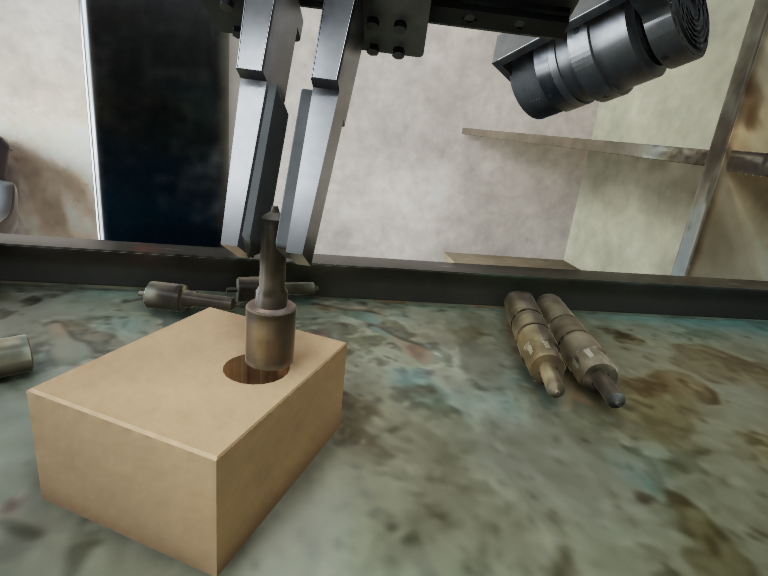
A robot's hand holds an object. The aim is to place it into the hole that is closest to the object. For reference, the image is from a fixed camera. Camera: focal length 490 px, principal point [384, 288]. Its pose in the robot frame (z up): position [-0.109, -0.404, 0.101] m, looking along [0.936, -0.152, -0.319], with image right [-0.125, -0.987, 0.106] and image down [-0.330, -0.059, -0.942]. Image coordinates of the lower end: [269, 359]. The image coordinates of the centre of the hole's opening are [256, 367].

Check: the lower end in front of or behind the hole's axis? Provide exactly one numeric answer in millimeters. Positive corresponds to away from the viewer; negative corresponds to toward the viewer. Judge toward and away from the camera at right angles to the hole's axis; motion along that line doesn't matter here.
4.2
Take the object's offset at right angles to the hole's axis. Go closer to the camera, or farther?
Closer.
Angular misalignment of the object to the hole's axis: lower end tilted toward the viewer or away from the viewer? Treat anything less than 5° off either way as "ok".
ok
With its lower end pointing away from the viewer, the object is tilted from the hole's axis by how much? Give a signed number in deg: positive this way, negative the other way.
0.9
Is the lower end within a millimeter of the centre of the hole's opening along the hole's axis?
Yes
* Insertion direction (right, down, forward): [-0.11, 0.94, 0.32]
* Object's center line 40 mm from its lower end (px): [274, 224]
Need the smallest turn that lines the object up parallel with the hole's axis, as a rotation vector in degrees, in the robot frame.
[0, 1, 0]
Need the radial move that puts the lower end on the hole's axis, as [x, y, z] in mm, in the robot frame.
[-4.4, 3.1, 0.0]
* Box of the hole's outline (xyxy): [222, 353, 289, 384]
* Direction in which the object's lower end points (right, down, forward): [-0.11, 0.94, 0.33]
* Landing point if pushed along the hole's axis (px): [269, 360]
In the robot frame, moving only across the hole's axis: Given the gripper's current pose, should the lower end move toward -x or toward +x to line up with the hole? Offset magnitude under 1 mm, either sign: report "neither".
-x
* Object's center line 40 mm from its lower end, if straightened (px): [274, 224]
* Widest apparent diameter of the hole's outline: 66 px
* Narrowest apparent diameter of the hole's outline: 31 px
